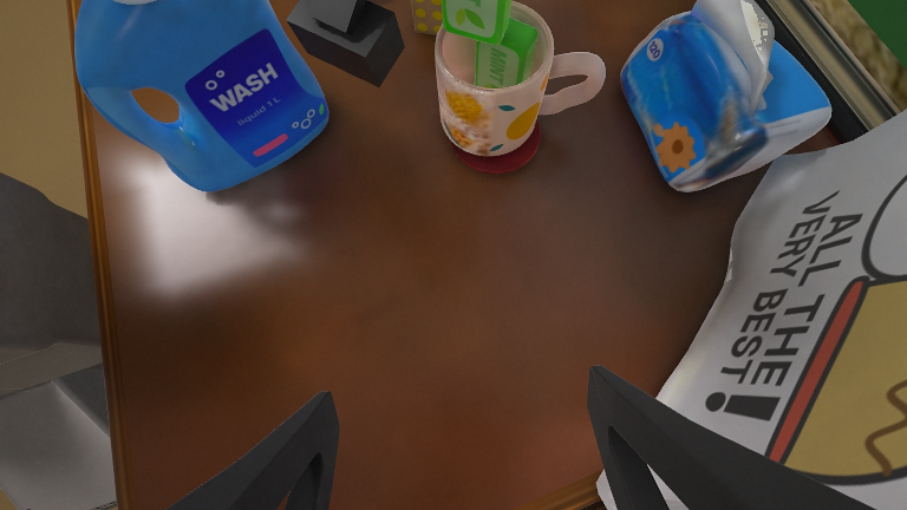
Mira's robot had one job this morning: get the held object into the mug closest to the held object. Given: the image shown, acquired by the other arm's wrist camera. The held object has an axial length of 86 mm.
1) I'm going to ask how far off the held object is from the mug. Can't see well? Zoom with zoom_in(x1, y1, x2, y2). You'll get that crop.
zoom_in(330, 0, 620, 290)
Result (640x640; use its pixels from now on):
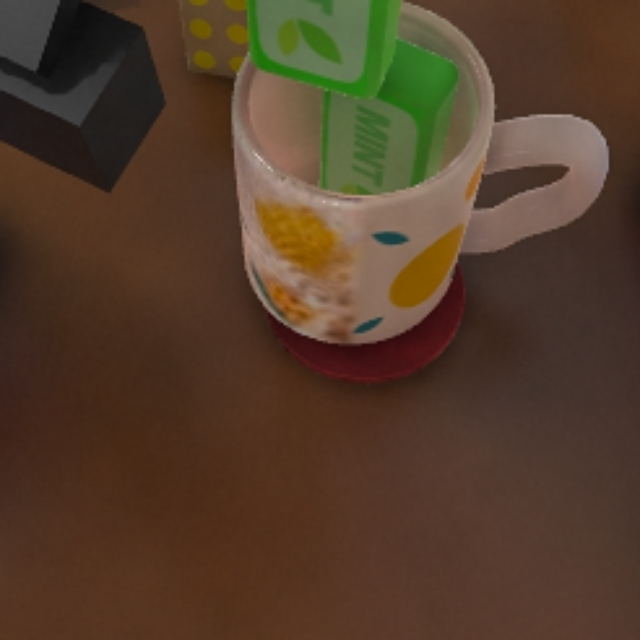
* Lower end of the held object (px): (321, 65)
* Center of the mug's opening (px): (363, 94)
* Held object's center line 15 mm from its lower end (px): (322, 29)
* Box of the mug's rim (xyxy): [245, 3, 482, 194]
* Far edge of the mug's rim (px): (368, 2)
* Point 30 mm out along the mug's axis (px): (370, 23)
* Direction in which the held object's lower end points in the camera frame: [0.03, 0.28, 0.96]
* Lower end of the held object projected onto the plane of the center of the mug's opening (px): (321, 77)

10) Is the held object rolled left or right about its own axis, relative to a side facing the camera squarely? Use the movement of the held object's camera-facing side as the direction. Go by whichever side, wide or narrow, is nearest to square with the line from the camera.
Left

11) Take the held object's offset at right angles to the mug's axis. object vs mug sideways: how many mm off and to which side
15.5 mm, left

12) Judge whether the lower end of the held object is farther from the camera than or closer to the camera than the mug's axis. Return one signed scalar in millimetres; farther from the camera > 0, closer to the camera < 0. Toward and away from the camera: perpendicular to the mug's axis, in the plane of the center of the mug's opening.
+7.2

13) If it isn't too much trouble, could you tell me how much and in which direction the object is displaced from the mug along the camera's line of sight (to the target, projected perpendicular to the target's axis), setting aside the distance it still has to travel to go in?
7.2 mm away from the camera

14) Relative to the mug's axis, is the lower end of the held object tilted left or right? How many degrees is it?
0 degrees

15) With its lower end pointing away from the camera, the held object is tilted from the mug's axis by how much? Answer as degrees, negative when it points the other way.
+1
